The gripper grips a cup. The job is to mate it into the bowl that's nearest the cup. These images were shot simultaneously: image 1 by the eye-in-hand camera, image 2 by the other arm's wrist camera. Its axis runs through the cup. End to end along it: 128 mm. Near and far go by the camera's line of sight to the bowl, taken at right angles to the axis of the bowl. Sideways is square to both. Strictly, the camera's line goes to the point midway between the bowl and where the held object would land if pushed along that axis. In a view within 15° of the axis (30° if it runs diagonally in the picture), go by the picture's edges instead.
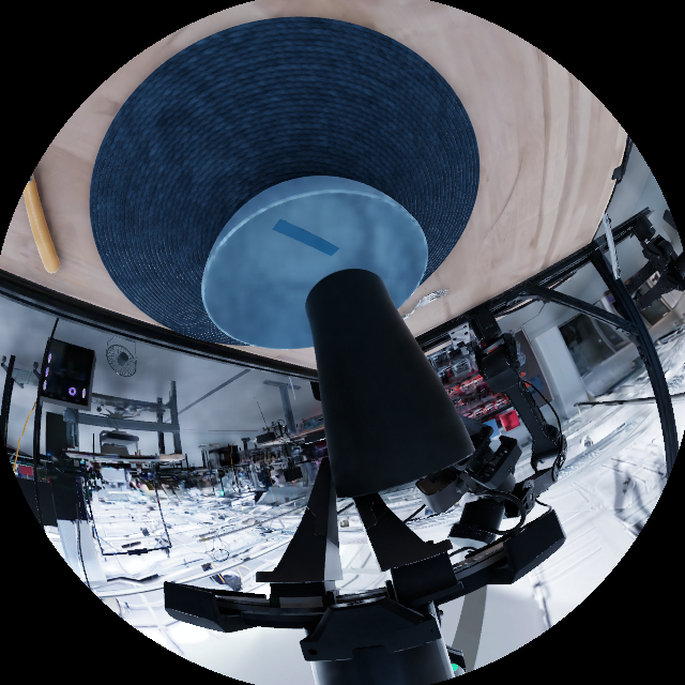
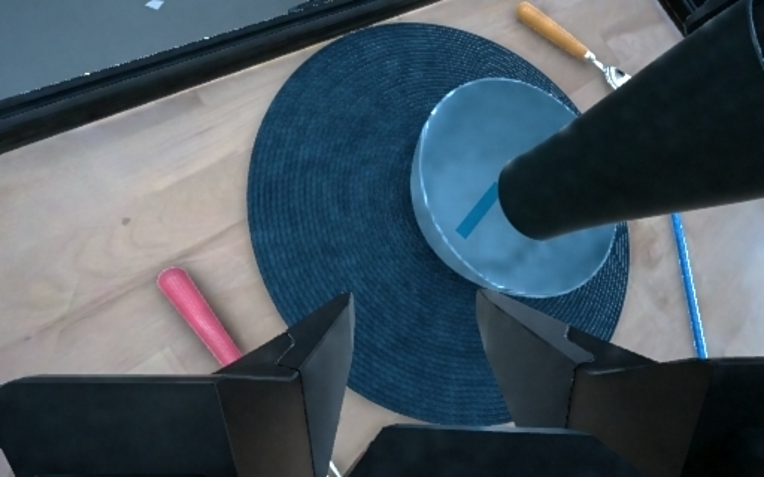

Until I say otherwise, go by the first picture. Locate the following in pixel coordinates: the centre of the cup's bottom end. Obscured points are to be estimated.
[345, 298]
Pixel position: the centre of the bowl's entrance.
[321, 295]
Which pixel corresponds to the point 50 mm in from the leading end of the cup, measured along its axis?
[365, 354]
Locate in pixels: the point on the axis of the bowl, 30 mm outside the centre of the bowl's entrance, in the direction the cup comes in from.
[331, 329]
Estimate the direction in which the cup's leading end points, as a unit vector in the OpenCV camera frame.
[-0.25, -0.81, 0.52]
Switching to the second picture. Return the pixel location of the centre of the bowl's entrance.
[526, 179]
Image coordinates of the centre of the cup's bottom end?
[529, 199]
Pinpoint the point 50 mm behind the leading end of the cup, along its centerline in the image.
[598, 170]
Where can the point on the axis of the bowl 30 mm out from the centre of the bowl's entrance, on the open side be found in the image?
[558, 162]
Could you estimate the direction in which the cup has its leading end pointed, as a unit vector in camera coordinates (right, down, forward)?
[-0.40, 0.23, 0.89]
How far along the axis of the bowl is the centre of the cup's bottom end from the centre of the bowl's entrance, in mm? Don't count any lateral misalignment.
5 mm
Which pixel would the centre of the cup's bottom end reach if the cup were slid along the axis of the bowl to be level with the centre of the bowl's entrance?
[525, 201]
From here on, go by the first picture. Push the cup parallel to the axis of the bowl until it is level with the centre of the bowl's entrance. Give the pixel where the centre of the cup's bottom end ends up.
[343, 293]
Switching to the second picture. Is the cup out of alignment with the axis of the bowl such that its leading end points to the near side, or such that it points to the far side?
Near side
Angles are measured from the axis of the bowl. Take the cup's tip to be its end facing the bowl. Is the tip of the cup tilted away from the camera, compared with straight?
No
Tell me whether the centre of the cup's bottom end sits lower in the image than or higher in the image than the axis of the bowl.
Lower
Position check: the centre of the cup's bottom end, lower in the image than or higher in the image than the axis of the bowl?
Lower
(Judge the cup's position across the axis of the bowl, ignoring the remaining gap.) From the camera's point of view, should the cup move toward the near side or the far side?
Toward the far side.
